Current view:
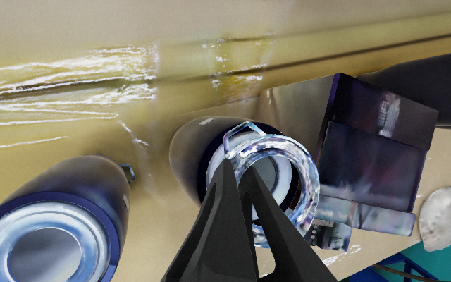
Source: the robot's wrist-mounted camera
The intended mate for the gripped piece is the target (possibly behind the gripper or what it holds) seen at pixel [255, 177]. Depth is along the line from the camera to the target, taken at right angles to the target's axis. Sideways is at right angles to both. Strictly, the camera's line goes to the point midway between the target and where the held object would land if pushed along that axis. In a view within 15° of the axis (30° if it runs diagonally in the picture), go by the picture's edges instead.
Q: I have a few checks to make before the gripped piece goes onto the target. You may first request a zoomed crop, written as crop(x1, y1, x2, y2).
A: crop(190, 90, 380, 280)
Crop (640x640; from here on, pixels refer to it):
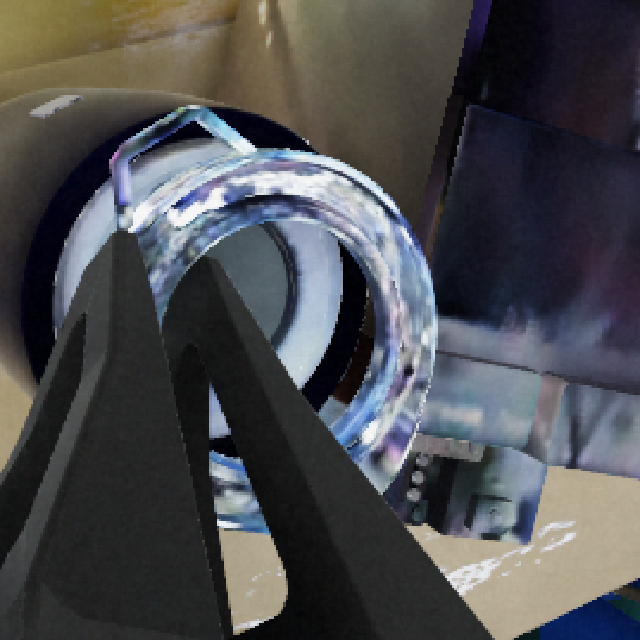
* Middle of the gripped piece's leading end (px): (254, 329)
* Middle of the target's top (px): (220, 296)
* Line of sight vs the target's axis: 27.8°
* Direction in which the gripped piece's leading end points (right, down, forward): [-0.30, -0.10, 0.95]
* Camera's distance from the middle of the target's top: 17.9 cm
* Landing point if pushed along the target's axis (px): (235, 319)
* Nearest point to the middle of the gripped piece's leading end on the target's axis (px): (238, 305)

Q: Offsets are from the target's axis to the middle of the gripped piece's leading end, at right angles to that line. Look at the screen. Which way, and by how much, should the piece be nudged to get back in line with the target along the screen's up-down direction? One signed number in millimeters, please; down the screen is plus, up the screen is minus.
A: -2.6 mm

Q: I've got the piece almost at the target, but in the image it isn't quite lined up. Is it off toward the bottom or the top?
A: bottom

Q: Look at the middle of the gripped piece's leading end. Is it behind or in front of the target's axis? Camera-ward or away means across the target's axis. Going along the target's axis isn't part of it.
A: Behind

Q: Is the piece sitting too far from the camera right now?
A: Yes

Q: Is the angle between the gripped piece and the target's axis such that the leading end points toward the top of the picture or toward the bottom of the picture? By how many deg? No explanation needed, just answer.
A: Up, 1.2°
